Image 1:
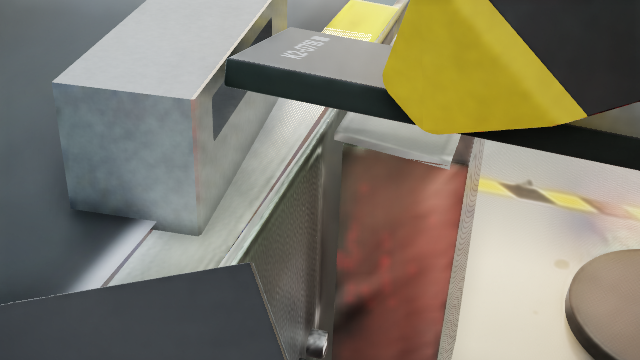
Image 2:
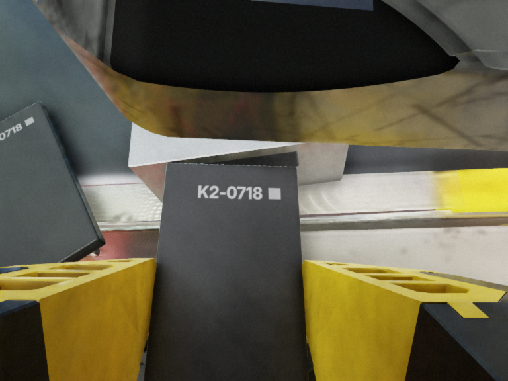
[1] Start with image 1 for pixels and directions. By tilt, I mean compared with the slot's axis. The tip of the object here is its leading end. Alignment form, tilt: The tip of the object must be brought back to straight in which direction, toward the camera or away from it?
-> The tip must be brought back 3.1° toward the camera.

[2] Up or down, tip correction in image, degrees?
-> Down 4.3°

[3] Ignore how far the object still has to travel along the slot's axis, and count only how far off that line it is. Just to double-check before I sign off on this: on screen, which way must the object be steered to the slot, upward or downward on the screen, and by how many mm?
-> Downward, 4.9 mm

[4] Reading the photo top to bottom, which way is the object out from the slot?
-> Toward the top

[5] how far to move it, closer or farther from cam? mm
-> farther, 1.3 mm

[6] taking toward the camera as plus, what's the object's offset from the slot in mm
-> +1.3 mm

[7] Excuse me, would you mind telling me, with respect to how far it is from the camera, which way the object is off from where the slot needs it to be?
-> Too near the camera
